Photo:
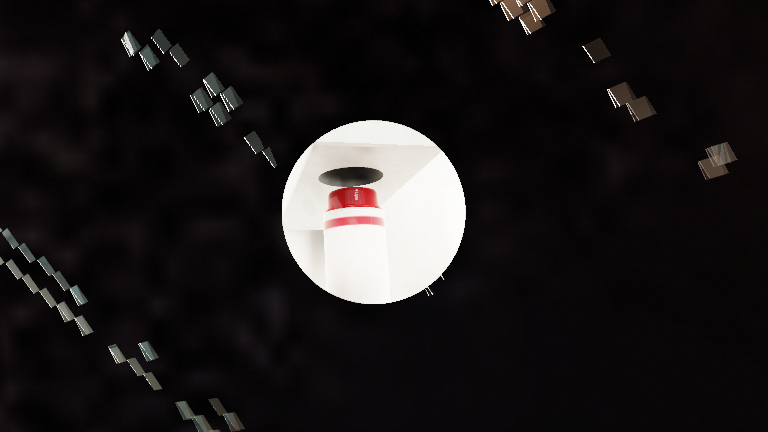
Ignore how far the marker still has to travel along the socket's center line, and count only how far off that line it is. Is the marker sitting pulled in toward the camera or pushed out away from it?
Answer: Pushed out away from the camera, 3.4 mm.

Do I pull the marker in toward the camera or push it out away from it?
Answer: Pull it in toward the camera, 3.4 mm.
